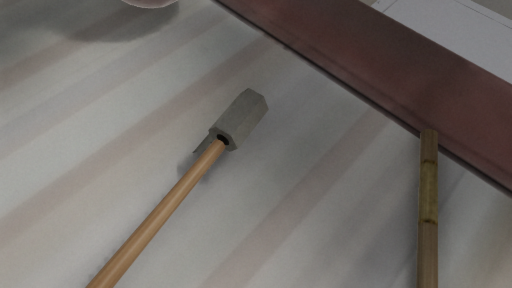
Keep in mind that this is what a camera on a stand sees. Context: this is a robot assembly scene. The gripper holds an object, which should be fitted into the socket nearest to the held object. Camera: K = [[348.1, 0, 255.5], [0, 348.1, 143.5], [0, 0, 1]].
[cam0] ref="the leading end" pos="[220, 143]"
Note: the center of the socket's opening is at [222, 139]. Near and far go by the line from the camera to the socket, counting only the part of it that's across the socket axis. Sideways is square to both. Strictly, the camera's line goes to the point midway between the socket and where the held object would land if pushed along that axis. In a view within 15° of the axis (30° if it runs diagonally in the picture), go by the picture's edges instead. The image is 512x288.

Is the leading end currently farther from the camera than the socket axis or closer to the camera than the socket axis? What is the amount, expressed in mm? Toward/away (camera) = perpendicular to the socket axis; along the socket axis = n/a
1.5 mm farther
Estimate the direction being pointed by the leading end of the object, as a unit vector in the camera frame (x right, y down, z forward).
[0.51, -0.67, 0.54]
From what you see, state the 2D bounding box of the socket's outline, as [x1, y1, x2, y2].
[216, 134, 229, 145]
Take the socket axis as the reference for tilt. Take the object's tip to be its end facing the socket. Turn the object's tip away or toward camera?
toward
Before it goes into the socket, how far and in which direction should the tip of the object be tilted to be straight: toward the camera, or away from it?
3.9° toward the camera
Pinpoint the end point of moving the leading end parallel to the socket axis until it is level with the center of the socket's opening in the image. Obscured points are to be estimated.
[222, 141]
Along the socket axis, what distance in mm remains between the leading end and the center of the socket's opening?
1.4 mm
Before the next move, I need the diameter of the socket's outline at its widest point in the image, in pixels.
16
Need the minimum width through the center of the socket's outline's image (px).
7
